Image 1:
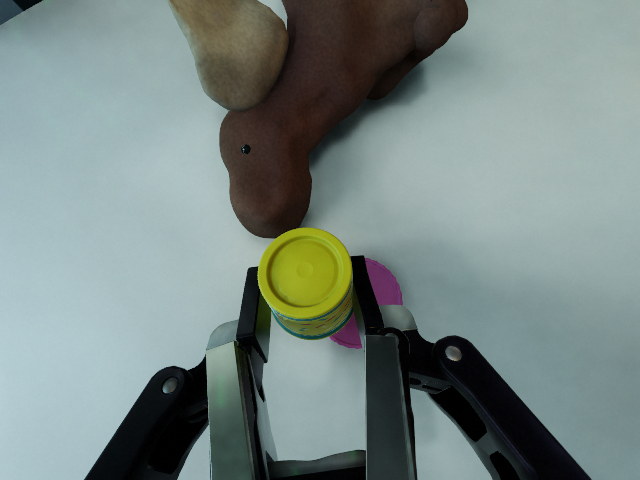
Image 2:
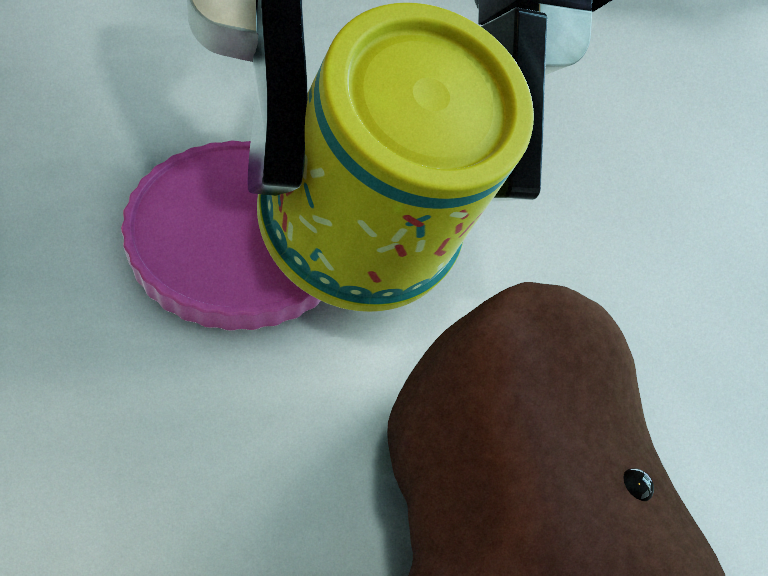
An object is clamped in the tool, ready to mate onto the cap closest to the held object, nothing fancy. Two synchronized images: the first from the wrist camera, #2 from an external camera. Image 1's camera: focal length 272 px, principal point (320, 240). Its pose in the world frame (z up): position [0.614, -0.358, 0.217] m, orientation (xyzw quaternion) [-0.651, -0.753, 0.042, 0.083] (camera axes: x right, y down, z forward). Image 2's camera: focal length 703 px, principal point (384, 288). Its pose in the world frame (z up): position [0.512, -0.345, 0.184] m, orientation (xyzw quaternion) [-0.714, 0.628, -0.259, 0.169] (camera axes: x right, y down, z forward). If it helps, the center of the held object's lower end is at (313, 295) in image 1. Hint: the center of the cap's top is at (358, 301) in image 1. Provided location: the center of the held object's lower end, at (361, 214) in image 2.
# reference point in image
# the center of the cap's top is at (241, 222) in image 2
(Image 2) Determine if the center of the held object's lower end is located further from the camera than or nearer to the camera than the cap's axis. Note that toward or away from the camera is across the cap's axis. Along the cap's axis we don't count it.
nearer
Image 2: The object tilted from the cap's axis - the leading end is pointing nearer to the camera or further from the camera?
further
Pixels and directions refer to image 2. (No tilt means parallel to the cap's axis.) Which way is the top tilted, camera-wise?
Toward the camera.
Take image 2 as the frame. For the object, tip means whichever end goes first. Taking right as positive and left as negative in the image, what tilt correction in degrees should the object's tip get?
8°
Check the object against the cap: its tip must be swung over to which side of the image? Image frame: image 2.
Right
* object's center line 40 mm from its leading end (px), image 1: (306, 274)
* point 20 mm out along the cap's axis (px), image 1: (366, 303)
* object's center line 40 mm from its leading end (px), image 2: (419, 114)
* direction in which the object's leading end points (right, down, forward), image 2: [-0.28, 0.34, 0.90]
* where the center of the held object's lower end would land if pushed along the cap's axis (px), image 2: (356, 241)
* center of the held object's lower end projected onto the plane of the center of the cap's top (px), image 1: (312, 294)
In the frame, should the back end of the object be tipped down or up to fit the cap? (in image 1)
down
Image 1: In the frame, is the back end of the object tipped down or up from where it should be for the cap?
up
